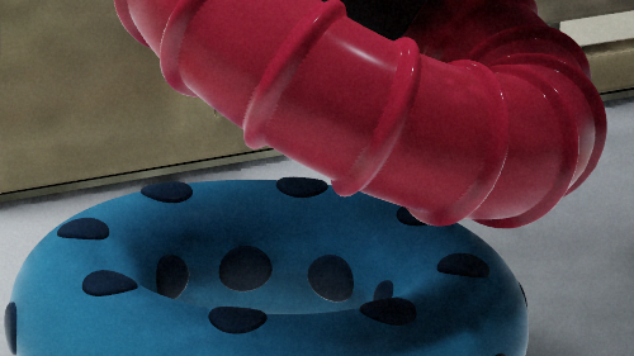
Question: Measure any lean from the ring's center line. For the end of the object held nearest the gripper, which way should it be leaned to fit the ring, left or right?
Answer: left
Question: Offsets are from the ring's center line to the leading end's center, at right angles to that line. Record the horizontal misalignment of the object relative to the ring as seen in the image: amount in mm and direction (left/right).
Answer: 8.0 mm right
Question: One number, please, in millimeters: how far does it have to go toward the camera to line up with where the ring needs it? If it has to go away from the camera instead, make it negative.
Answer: +3.4 mm
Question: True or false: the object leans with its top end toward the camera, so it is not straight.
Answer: True
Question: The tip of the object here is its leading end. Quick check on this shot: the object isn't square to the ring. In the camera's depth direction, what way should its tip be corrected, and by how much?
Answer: Toward the camera, 3.5°
